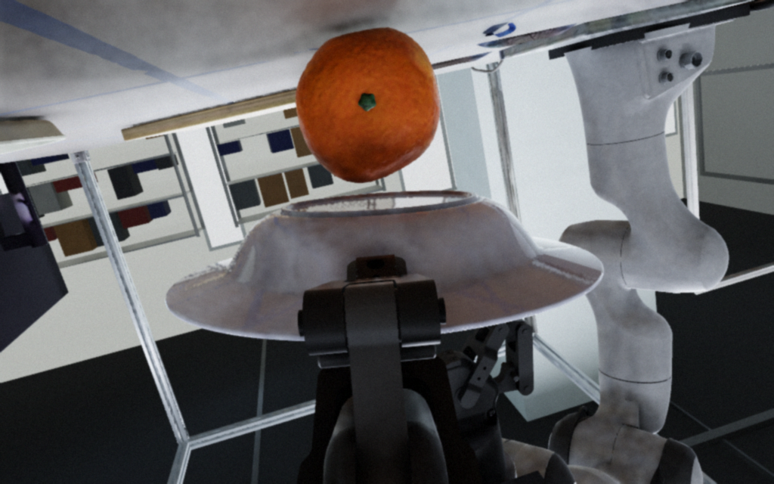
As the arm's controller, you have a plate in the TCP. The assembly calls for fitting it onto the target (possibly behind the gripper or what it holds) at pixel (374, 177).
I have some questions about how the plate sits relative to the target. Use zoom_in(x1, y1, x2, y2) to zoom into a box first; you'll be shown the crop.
zoom_in(250, 80, 530, 360)
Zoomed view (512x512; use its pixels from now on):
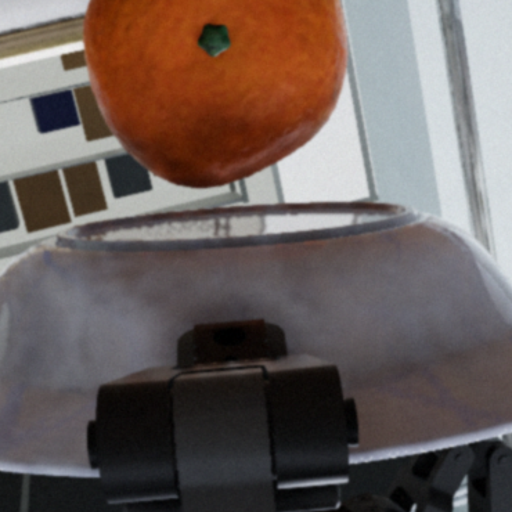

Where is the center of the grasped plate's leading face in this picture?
x=236, y=218

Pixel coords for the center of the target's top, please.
x=226, y=177

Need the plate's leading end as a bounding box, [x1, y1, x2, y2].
[55, 201, 417, 241]

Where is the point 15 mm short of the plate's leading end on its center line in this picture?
x=240, y=269

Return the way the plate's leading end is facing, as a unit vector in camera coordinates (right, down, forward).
[-0.07, -0.98, -0.17]

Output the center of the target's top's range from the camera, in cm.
27.8 cm

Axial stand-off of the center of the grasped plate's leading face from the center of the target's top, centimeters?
1.16 cm

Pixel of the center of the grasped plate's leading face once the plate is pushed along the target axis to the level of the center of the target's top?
x=227, y=179

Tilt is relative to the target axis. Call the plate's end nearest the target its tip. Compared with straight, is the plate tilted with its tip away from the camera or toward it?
It's tilted with its tip away from the camera.

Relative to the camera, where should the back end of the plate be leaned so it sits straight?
Away from the camera

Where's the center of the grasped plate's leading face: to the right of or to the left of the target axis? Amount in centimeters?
0.02 cm right

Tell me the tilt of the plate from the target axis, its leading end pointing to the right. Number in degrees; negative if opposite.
8

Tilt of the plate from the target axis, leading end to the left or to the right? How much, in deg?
8° right

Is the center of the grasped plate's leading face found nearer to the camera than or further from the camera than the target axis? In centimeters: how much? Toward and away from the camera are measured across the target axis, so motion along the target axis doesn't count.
Can't tell exactly from this view: somewhere between 0.90 cm nearer and 0.40 cm further. I'd look again from closer, or from another side.
